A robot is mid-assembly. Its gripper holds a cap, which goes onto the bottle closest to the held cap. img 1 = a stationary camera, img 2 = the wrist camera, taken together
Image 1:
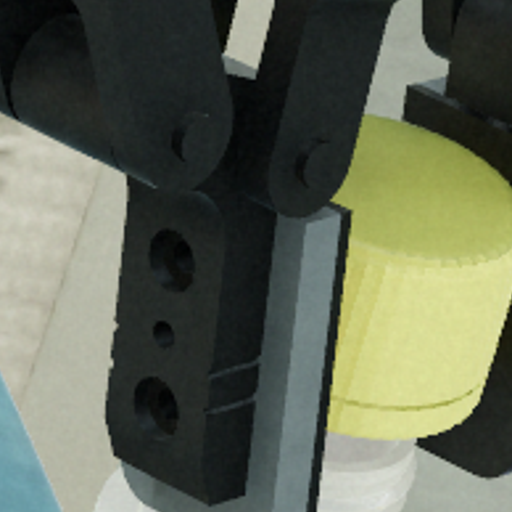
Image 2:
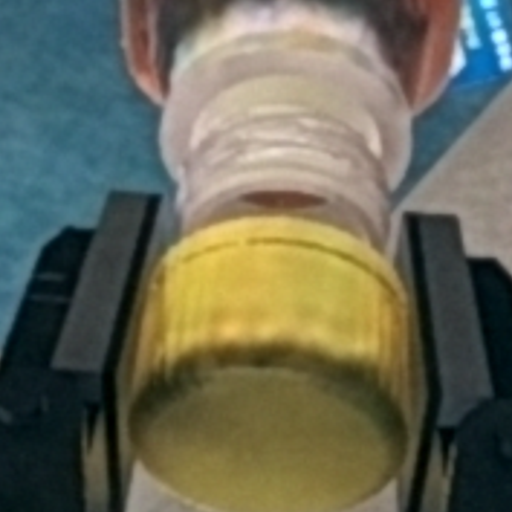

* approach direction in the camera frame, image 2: [0.00, -0.70, 0.71]
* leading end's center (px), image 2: [276, 306]
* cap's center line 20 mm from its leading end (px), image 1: [385, 194]
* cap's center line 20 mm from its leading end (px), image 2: [267, 445]
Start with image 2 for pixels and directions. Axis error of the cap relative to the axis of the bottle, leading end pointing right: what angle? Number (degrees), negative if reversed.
1
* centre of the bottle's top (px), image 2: [281, 252]
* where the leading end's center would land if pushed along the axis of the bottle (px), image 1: [315, 411]
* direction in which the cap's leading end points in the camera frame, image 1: [-0.26, 0.83, 0.49]
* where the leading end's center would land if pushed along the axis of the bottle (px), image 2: [278, 263]
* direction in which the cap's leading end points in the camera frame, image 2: [0.01, -0.67, 0.74]
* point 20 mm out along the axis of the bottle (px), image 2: [275, 388]
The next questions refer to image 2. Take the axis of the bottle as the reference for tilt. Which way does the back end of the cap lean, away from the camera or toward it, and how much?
Toward the camera, 2 degrees.
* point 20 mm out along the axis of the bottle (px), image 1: [361, 242]
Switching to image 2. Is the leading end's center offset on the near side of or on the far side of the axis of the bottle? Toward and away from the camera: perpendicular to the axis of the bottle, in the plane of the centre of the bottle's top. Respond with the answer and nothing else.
far side
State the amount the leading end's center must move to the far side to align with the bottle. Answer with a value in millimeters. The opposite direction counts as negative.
-2.0
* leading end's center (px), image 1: [335, 358]
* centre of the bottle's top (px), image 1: [304, 400]
